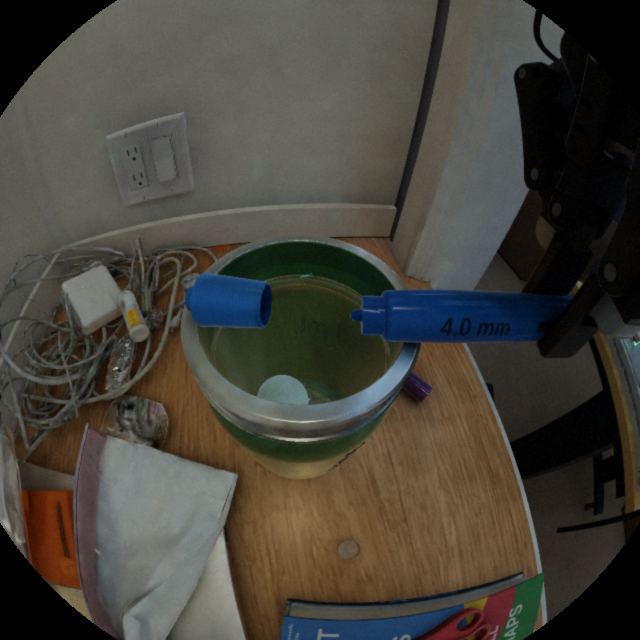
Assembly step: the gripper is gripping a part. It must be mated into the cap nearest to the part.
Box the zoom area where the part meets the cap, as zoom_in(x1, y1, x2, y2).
zoom_in(230, 200, 520, 490)
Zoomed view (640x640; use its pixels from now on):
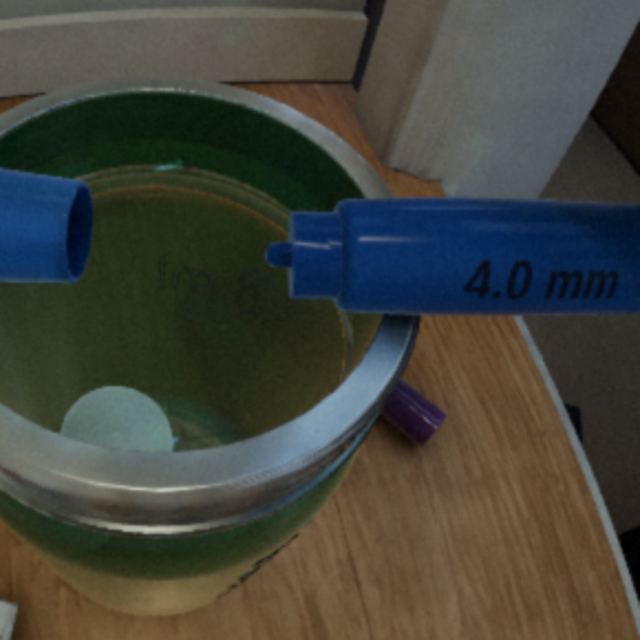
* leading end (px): [264, 254]
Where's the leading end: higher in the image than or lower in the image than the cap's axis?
lower
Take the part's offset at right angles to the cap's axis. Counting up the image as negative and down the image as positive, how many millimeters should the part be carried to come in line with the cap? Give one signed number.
-1 mm
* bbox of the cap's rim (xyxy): [66, 186, 92, 277]
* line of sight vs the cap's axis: 74°
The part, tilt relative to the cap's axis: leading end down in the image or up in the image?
down
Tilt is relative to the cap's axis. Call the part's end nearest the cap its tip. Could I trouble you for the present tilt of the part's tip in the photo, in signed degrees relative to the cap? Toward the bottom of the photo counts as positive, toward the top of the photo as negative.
+5°
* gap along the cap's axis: 26 mm
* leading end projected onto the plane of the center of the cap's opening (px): [85, 237]
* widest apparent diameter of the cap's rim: 92 px
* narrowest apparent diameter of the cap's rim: 25 px
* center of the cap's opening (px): [80, 232]
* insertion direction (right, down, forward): [-0.99, -0.10, 0.06]
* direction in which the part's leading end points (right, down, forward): [-1.00, -0.01, 0.08]
